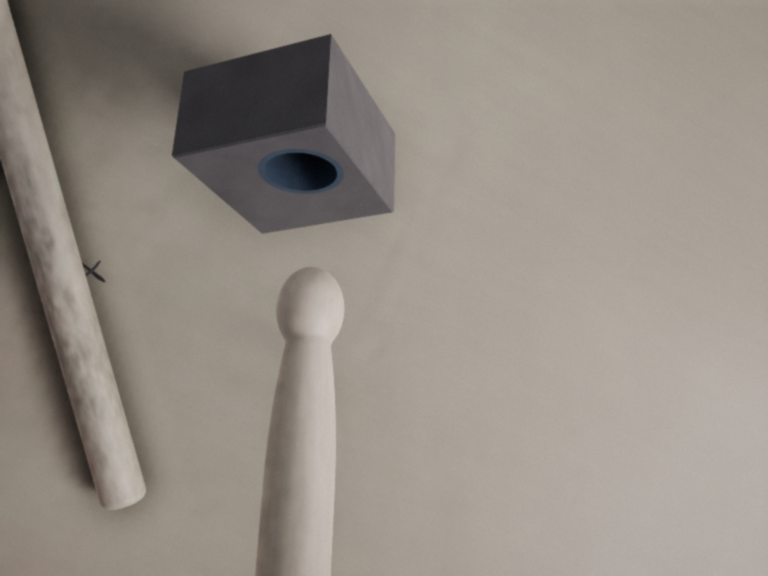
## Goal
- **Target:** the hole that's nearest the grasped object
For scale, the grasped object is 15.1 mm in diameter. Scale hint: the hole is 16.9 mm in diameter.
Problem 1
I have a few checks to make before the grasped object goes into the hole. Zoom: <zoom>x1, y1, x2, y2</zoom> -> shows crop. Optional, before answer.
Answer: <zoom>140, 110, 520, 490</zoom>
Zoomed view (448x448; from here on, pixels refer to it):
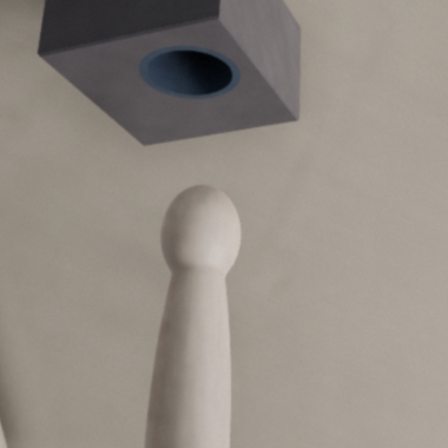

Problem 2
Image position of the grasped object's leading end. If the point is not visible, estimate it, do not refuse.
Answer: (203, 187)

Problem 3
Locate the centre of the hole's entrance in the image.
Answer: (189, 73)

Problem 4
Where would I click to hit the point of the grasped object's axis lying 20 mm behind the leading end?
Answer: (197, 287)

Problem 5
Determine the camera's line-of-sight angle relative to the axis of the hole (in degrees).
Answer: 59.2°

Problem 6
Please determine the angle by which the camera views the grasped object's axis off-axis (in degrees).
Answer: 67.1°

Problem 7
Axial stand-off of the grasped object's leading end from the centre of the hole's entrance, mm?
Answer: 23 mm

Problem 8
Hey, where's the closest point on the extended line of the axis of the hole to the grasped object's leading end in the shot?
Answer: (182, 179)

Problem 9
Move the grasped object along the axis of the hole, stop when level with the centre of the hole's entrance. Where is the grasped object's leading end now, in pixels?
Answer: (210, 83)

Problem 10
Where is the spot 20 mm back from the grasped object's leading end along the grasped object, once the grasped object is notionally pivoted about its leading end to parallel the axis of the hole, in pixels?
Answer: (197, 286)

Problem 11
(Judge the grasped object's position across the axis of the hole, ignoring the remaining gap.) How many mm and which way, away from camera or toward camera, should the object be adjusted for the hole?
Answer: 3 mm toward the camera.

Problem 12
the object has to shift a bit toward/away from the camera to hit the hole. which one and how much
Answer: toward, 3 mm

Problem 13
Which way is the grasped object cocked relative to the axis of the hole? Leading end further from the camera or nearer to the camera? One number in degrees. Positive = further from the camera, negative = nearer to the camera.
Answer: -0.9
